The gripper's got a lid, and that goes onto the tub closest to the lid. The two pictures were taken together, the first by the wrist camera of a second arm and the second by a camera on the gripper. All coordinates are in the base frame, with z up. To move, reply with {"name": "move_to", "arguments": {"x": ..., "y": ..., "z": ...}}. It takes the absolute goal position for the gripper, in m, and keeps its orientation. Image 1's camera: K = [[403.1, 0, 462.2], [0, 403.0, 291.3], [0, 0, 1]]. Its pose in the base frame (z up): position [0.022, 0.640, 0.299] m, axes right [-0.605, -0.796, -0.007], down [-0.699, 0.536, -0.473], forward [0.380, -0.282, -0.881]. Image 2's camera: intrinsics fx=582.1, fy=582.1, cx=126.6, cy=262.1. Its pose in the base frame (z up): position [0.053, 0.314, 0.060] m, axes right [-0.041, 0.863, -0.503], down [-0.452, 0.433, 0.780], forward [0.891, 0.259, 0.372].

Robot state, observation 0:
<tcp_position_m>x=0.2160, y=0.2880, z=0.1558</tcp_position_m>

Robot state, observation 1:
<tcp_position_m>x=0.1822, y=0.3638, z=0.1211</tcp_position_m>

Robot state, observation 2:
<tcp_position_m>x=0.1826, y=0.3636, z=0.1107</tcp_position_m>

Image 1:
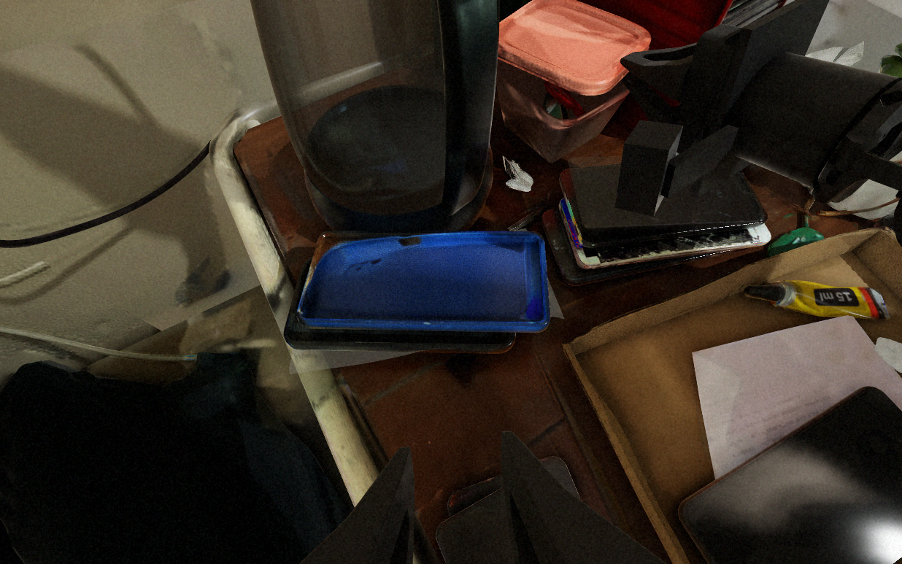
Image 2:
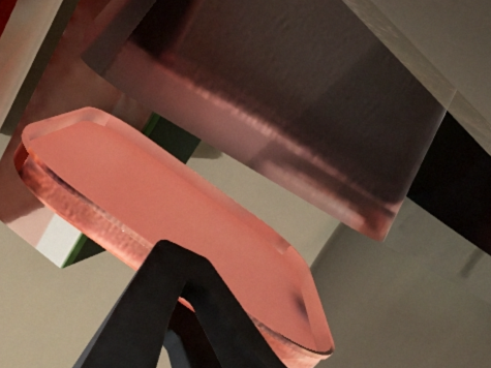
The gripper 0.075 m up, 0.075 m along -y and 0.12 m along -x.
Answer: {"name": "move_to", "arguments": {"x": 0.0626, "y": 0.2886, "z": 0.1857}}
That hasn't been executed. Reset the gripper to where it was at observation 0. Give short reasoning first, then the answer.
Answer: Now at x=0.1826, y=0.3636, z=0.1107
Move by x=0.0334, y=-0.0756, z=0.0451
x: 0.1826 + 0.0334 = 0.2160
y: 0.3636 - 0.0756 = 0.2880
z: 0.1107 + 0.0451 = 0.1558
Answer: {"name": "move_to", "arguments": {"x": 0.2160, "y": 0.2880, "z": 0.1558}}
